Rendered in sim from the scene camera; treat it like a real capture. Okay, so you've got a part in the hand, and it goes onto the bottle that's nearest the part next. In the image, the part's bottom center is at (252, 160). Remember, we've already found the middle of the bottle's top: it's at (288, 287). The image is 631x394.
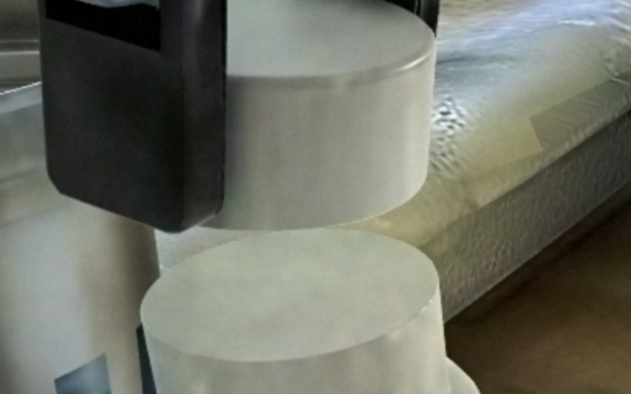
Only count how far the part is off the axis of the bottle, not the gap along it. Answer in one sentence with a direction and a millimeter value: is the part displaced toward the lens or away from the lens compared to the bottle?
It is displaced 0.8 mm away from the lens.
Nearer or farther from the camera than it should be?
farther
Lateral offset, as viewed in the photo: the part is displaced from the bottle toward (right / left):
Left
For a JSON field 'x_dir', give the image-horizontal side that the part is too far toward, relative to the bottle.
left
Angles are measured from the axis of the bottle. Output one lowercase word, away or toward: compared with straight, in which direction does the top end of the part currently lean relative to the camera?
toward
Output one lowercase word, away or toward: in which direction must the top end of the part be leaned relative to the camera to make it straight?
away
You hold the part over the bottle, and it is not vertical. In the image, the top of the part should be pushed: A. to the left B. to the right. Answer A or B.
A
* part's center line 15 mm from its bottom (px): (254, 49)
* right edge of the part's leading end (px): (424, 161)
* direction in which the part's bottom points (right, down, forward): [-0.06, 0.88, 0.47]
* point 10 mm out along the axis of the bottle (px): (279, 221)
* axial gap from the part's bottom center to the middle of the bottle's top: 0.0188 m
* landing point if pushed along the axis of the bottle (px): (270, 287)
